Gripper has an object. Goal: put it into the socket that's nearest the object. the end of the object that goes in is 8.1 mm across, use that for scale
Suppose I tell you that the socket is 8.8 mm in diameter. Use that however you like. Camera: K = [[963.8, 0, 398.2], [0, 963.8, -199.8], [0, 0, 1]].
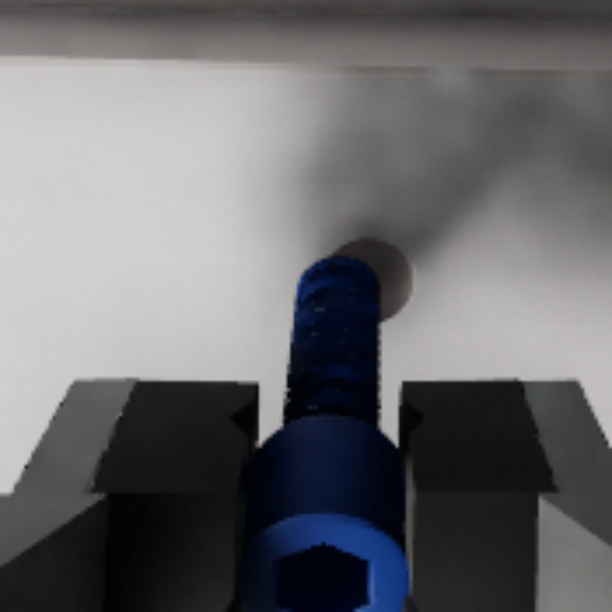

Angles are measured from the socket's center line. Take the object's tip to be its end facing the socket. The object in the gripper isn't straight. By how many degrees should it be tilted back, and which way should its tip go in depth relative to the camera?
7°, tip away from the camera
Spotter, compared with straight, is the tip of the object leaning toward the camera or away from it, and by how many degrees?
Toward the camera, 7°
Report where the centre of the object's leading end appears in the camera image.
(338, 286)
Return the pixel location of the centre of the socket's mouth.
(367, 282)
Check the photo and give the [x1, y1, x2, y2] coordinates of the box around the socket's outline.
[322, 240, 412, 324]
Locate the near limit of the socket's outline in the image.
(369, 240)
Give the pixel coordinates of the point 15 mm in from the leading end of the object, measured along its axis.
(331, 419)
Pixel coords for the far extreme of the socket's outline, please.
(365, 324)
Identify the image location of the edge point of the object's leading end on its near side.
(339, 251)
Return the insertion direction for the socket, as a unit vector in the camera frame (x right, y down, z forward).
[-0.02, -0.12, 0.99]
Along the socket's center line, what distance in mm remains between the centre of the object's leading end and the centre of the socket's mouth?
1 mm
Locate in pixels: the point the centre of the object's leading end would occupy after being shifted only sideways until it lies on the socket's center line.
(367, 288)
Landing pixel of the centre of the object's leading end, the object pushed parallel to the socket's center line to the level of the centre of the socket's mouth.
(338, 280)
